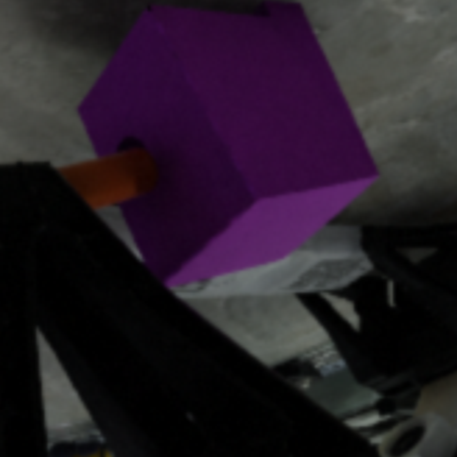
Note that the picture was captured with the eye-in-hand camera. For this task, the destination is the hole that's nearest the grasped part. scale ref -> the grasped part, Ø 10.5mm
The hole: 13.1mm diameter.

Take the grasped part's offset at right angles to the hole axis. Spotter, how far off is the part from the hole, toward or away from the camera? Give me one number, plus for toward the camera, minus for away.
+7.0 mm

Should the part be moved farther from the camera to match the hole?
Yes

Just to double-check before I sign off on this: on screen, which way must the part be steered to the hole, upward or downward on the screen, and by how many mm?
Upward, 1.5 mm

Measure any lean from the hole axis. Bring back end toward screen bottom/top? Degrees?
Toward screen top, 9°

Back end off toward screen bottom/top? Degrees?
Toward screen bottom, 9°
